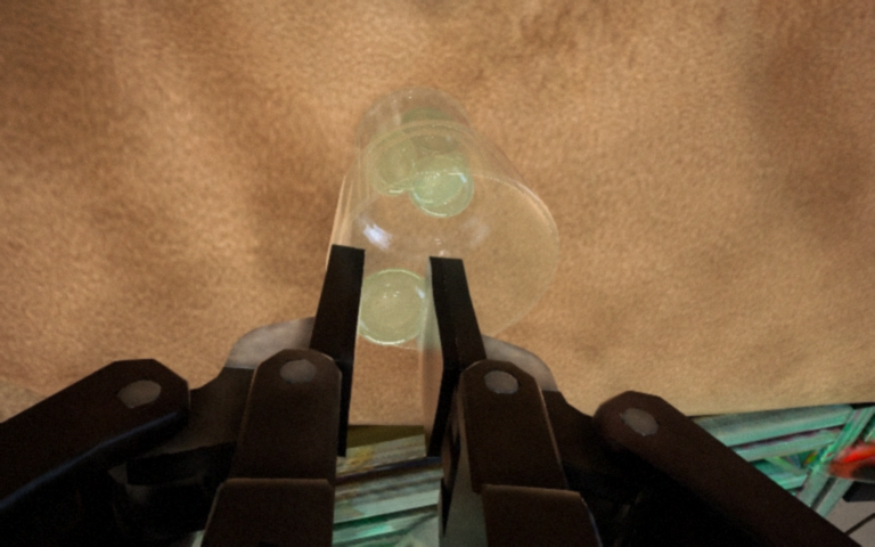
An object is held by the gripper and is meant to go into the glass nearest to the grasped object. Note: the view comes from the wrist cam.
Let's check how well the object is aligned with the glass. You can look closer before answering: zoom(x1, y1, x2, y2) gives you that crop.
zoom(120, 57, 610, 547)
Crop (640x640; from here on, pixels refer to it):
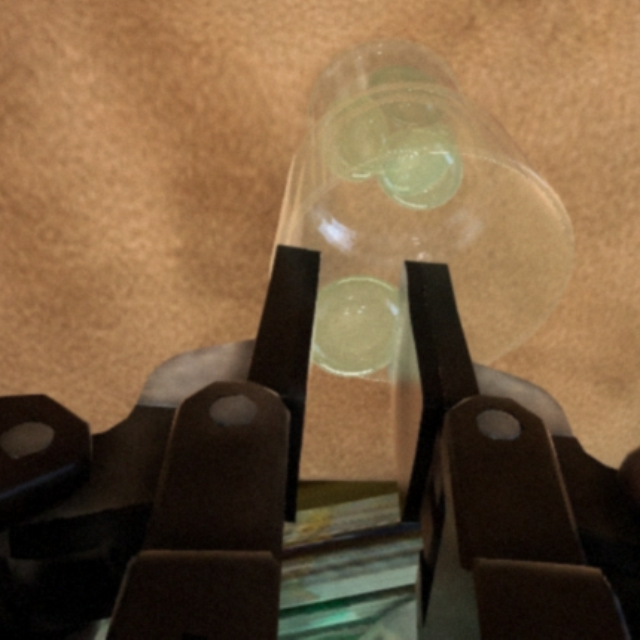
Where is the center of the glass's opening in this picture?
[425, 279]
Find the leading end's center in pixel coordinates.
[354, 315]
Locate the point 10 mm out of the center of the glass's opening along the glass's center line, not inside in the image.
[435, 320]
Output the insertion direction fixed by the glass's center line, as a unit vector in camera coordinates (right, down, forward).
[-0.14, -0.65, 0.75]
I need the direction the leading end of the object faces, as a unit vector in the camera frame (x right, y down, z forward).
[-0.12, -0.50, 0.86]
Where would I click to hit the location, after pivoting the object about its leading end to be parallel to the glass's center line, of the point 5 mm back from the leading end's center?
[357, 336]
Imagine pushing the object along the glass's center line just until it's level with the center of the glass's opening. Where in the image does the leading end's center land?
[353, 304]
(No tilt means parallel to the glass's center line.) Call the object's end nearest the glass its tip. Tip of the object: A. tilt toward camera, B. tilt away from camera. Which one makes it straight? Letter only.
A
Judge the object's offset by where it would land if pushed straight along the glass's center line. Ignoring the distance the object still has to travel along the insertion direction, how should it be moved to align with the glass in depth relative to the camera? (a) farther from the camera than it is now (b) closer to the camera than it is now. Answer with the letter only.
b
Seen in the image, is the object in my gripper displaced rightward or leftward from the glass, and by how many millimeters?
Leftward, 12.7 mm
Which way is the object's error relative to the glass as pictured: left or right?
Left
